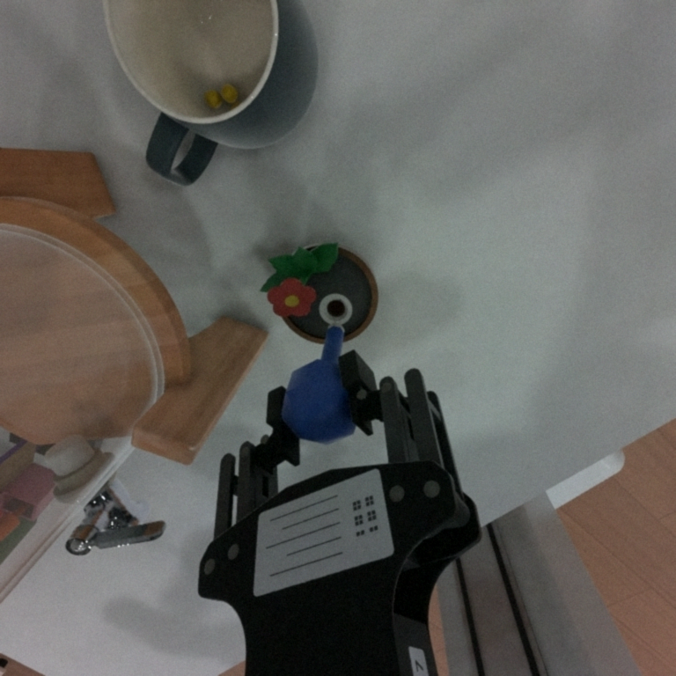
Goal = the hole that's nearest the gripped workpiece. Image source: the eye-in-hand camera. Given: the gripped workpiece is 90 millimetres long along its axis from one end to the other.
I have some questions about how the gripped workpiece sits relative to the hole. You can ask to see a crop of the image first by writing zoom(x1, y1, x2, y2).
zoom(280, 270, 380, 370)
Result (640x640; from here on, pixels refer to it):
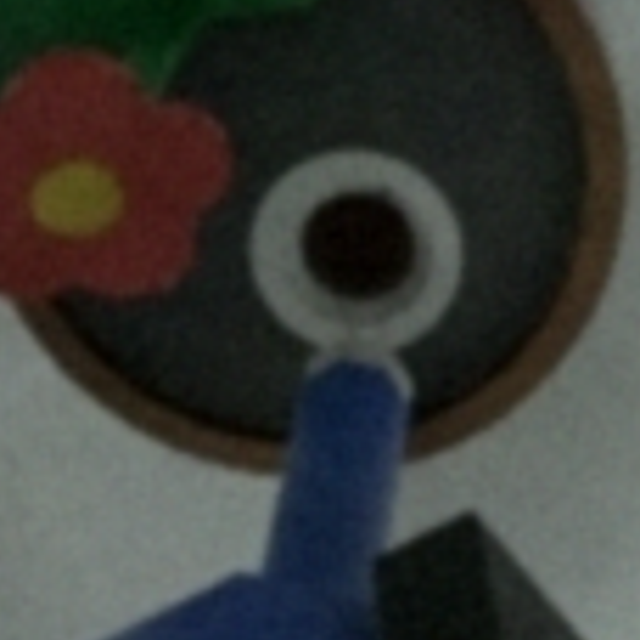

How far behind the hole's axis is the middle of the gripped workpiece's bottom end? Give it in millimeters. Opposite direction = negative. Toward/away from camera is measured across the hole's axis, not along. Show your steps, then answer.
Leading end at (358, 377), hole at (355, 253)
Gap along the axis ≈ 22.4 mm
Pushed straight in, it lands at (379, 293)
Its miss has a component of 32.2 px away from the viewer
Scale that way ≈ 9.04 px/mm
Offset = 32.2 / 9.04 = 3.6 mm
Answer: 3.6

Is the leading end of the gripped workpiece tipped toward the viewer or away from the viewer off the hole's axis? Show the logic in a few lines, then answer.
If it were straight, the gripped workpiece would be seen about 24° from end-on
It's seen about 26° from end-on
Its back end leans 26 - 24 = 2° away from the viewer, so its leading end points toward the viewer
Answer: toward

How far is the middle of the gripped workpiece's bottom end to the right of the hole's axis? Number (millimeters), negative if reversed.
3.5

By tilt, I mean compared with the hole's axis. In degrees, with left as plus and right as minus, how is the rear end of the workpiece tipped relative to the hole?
-2°

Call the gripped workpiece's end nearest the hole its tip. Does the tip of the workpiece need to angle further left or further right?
Further right
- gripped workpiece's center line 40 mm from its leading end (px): (318, 592)
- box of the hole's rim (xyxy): [284, 184, 427, 322]
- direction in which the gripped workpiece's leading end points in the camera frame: [0.08, -0.45, 0.89]
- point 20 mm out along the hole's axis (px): (335, 325)
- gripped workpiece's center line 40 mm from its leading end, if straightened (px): (309, 571)
